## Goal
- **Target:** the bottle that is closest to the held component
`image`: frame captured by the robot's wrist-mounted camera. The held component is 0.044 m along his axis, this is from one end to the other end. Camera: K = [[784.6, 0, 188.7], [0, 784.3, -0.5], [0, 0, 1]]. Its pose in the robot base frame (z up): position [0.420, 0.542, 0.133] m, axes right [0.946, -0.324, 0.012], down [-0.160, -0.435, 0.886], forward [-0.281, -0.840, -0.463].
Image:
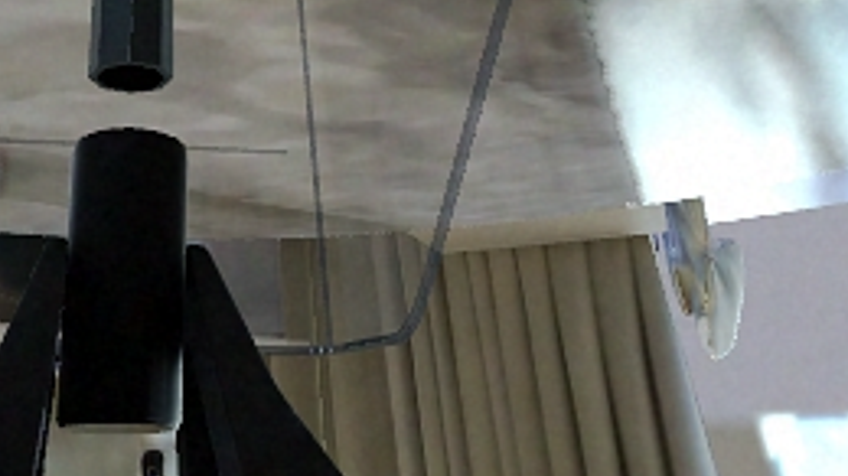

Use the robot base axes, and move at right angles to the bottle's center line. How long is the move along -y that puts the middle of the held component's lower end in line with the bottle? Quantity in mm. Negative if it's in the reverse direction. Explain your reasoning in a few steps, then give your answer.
Move right ≈ -0.3 mm, along [0.92, -0.39, 0.00]
Move to the far side ≈ 0.4 mm, along [-0.39, -0.92, 0.00]
y: -0.3 × -0.39 + 0.4 × -0.92 = -0.3 mm
=> +0.3

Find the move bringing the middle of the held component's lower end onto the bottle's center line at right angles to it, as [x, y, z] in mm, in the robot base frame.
[-0.4, -0.3, 0.0]

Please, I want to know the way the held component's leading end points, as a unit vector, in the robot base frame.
[-0.02, -0.10, -0.99]

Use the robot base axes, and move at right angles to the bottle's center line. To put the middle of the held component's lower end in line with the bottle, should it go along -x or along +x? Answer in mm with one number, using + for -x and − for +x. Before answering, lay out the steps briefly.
Move right ≈ -0.3 mm, along [0.92, -0.39, 0.00]
Move to the far side ≈ 0.4 mm, along [-0.39, -0.92, 0.00]
x: -0.3 × 0.92 + 0.4 × -0.39 = -0.4 mm
=> +0.4

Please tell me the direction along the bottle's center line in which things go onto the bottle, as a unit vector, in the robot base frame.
[0.00, 0.00, -1.00]
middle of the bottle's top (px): [130, 78]
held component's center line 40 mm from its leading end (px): [119, 399]
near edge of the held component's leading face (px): [131, 126]
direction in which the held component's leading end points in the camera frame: [0.00, -0.83, 0.55]
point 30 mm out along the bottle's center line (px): [126, 242]
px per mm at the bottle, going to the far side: 2.0
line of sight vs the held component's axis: 67°
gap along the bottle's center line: 14.1 mm
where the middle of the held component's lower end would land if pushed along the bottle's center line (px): [132, 77]
